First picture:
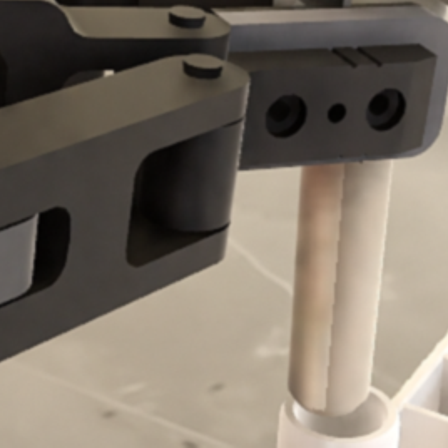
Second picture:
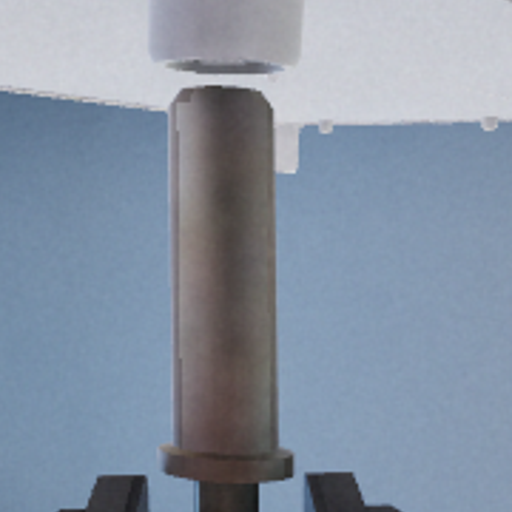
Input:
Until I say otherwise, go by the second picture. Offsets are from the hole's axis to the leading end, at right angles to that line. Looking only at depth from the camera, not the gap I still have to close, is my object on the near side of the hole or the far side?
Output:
It's on the near side.
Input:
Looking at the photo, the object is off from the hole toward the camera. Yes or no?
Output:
Yes
